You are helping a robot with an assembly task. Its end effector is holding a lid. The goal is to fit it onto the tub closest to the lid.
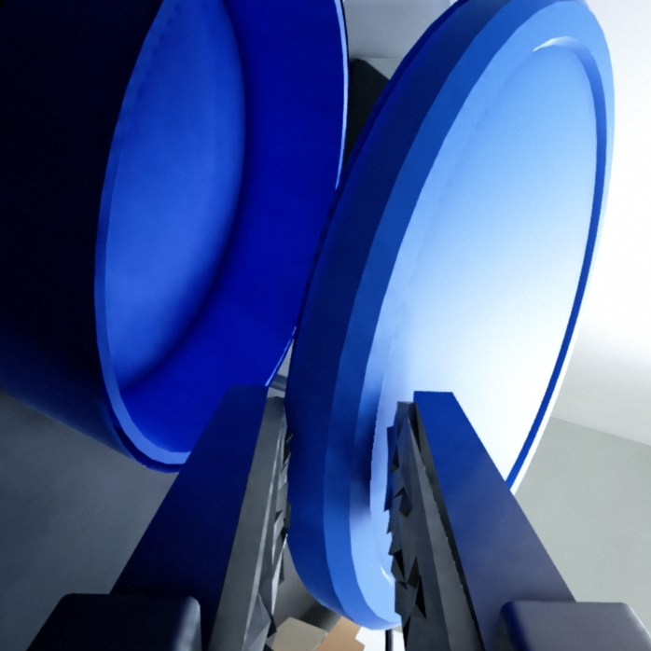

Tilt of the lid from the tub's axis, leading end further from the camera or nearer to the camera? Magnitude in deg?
further, 17 deg

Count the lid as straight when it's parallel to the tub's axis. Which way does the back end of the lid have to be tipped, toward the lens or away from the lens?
Away from the lens

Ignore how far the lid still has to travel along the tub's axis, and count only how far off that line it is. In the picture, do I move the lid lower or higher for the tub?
Move it higher in the picture.

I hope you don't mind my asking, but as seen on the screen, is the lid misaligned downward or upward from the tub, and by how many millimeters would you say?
Downward, 7.7 mm

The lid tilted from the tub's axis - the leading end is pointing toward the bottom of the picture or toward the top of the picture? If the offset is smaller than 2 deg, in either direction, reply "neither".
neither

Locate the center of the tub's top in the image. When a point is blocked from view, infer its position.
[259, 215]

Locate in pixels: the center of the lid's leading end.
[464, 317]

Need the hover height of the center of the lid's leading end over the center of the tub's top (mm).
39.3 mm

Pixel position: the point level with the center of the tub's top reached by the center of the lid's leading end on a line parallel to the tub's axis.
[247, 258]

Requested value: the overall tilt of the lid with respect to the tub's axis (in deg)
17 deg
